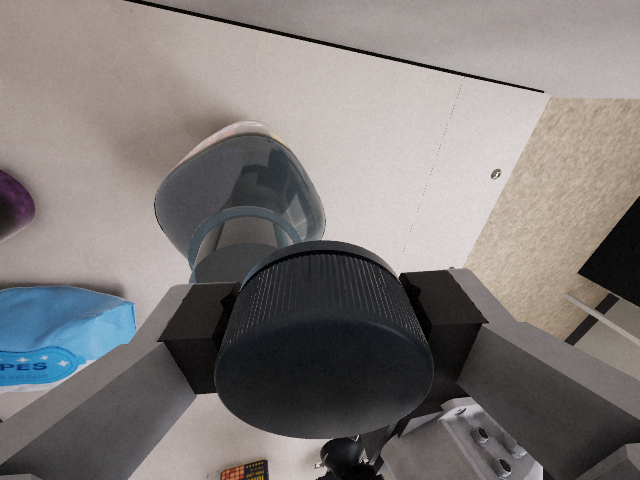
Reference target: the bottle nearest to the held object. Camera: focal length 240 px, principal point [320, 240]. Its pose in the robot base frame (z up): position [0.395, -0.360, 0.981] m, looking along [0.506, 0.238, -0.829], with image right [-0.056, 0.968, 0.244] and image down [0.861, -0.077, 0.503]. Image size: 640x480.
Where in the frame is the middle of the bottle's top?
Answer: [249, 289]
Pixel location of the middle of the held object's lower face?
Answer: [321, 310]
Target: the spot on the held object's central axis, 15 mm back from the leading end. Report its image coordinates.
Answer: [324, 371]
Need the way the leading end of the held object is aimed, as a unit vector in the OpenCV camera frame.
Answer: [-0.03, -0.51, 0.86]
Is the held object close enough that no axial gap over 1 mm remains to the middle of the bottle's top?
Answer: no
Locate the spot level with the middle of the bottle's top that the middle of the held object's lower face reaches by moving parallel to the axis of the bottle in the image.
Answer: [307, 266]
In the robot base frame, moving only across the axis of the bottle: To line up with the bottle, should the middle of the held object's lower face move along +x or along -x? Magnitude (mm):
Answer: +x, 6 mm
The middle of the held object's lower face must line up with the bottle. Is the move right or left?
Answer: left
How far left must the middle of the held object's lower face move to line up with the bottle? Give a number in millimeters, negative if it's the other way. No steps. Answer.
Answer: +18
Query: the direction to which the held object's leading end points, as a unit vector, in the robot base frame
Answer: [0.00, 0.22, -0.98]
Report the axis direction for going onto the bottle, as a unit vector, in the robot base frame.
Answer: [0.00, 0.00, -1.00]
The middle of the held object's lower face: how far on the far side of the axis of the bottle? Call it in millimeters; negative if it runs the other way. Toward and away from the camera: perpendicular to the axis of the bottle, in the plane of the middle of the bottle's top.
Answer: -5
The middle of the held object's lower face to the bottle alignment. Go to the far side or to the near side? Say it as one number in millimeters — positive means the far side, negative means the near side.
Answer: +5
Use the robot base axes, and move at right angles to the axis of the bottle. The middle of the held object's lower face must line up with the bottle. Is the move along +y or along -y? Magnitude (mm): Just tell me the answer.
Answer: -y, 17 mm
